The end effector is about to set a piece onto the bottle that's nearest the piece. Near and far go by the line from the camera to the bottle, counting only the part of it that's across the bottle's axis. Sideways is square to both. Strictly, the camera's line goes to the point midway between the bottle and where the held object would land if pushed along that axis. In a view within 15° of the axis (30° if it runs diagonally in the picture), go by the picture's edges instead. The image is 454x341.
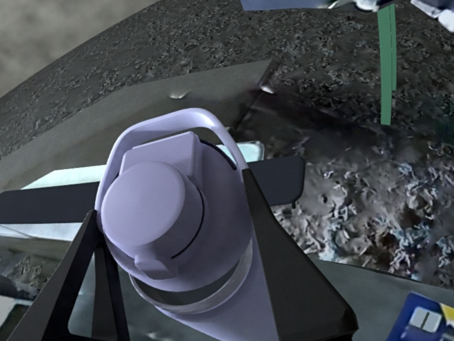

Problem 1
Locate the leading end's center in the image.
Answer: (184, 221)
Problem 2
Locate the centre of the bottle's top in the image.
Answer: (182, 245)
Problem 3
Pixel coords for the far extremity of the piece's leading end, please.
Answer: (147, 182)
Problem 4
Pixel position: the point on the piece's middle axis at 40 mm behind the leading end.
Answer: (146, 180)
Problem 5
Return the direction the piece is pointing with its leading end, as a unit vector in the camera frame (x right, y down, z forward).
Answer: [0.35, 0.59, 0.73]
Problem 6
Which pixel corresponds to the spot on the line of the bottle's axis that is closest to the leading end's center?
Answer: (177, 240)
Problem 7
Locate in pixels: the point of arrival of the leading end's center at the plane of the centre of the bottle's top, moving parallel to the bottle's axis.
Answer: (189, 227)
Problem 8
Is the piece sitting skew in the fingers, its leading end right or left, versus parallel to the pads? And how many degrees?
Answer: Right, 0.6°
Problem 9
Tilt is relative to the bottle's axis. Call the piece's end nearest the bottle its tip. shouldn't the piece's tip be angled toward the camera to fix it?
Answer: yes
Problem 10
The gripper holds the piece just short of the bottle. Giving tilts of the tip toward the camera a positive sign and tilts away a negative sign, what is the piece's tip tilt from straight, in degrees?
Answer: -5.3°
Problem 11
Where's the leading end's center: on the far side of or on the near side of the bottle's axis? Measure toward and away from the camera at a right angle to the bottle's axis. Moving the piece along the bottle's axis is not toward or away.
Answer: Far side
